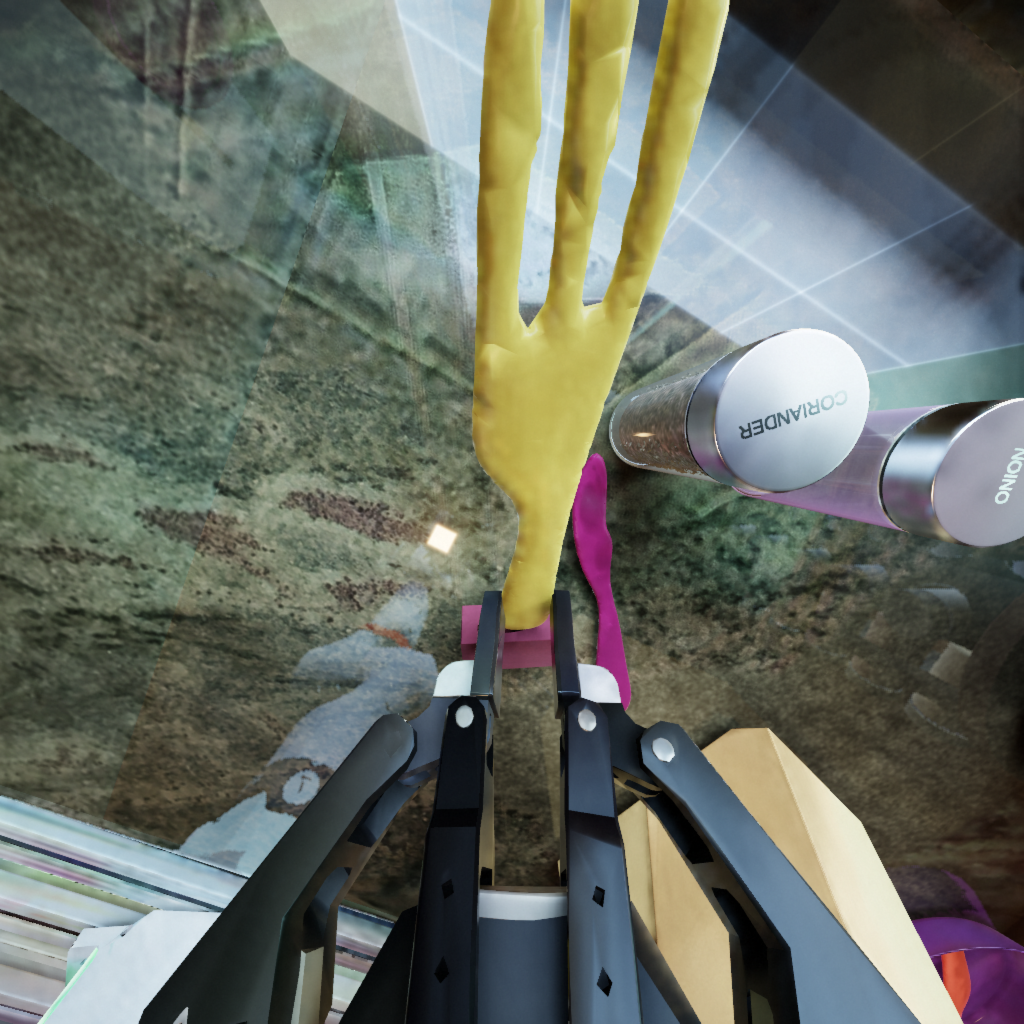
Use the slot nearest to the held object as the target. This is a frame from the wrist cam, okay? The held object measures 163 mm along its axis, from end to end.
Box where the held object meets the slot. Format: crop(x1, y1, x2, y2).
crop(430, 490, 610, 670)
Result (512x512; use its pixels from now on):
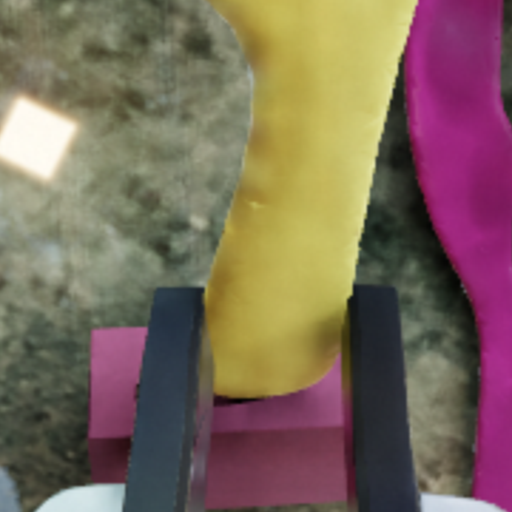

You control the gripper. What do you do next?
Tilt the held object's rear end 8 deg away from the camera, pivoting on its leading end. Shift the held object 8.8 mm left. Then guide it straight in.

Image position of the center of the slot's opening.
(205, 389)

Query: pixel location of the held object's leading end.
(258, 390)

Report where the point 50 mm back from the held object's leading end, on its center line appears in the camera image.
(273, 265)

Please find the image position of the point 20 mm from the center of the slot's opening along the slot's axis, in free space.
(210, 330)

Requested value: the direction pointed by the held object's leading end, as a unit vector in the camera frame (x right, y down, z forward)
[-0.01, 0.60, 0.80]

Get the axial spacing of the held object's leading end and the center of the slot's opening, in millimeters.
1.7 mm

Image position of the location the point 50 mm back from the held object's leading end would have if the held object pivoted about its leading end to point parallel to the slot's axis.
(288, 215)

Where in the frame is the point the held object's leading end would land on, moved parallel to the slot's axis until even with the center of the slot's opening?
(257, 395)
